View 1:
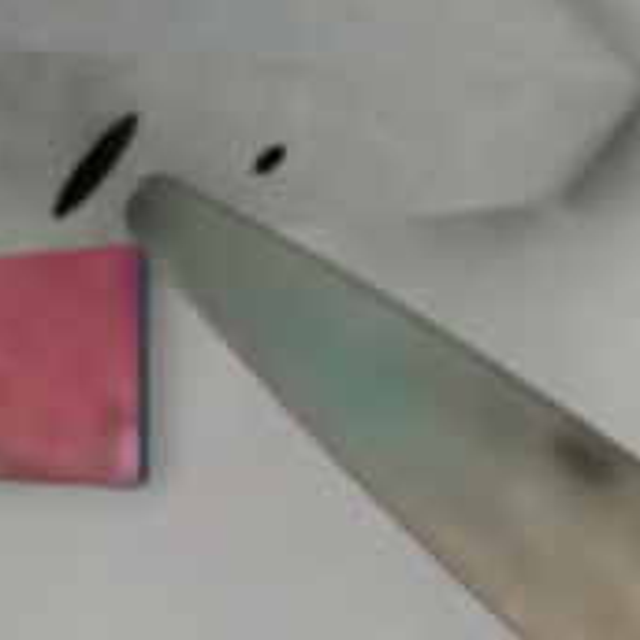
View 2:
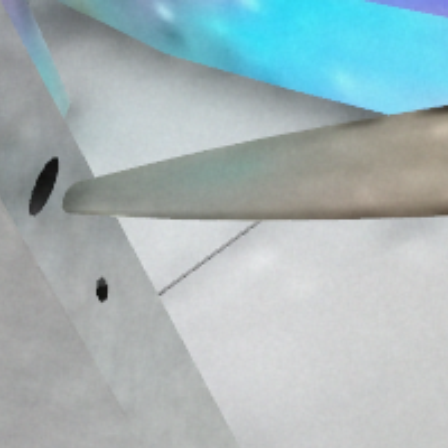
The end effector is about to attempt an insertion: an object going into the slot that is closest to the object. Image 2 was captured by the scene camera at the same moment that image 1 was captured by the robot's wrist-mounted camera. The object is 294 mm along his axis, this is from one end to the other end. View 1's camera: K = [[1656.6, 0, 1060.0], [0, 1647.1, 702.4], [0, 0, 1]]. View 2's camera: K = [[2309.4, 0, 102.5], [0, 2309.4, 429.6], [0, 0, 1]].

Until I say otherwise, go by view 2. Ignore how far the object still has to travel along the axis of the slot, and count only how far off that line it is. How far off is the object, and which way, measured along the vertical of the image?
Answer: 2.1 mm toward the bottom
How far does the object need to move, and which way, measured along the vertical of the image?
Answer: 2.1 mm toward the top
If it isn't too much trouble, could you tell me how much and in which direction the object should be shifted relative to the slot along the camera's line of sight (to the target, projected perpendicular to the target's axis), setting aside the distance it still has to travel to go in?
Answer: 1.2 mm toward the camera
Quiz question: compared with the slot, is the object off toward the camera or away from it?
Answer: Away from it
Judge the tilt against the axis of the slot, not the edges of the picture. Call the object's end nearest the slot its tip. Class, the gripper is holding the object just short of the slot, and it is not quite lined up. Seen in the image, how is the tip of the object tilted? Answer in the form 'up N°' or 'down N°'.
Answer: down 2°
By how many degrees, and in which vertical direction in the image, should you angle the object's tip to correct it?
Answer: 2° up
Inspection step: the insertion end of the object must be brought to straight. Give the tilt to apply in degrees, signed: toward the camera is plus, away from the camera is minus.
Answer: -6°
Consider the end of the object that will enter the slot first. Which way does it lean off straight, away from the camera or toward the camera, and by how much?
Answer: Toward the camera, 6°
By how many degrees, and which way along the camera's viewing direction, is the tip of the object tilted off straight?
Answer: 6° toward the camera
